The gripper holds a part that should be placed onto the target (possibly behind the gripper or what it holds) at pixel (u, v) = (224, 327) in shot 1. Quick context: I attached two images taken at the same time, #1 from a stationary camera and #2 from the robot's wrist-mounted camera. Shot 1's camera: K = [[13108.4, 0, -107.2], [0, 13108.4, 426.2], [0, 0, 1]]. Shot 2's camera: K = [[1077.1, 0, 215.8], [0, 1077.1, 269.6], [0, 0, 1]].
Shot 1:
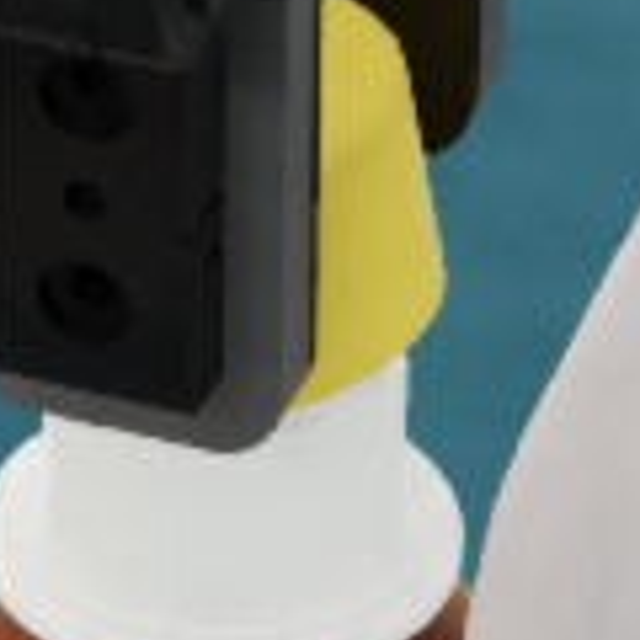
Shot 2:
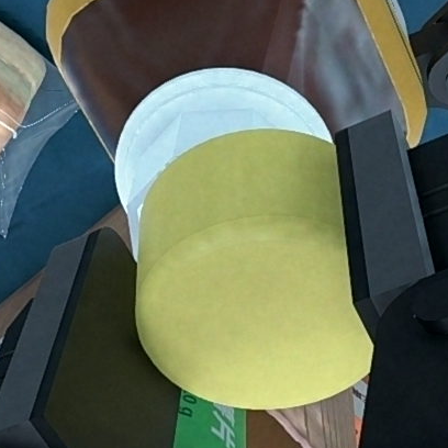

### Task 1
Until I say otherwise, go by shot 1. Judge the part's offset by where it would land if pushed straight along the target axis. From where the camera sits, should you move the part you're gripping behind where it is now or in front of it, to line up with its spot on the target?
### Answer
Behind
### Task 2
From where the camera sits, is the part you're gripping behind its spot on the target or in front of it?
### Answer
In front
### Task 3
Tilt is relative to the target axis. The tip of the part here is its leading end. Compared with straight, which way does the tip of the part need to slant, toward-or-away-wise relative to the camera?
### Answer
Away from the camera
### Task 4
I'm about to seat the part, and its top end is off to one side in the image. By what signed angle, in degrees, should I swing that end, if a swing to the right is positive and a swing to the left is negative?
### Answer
9°
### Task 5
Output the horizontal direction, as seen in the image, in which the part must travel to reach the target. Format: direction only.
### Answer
right
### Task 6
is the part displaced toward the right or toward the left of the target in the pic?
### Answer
toward the left
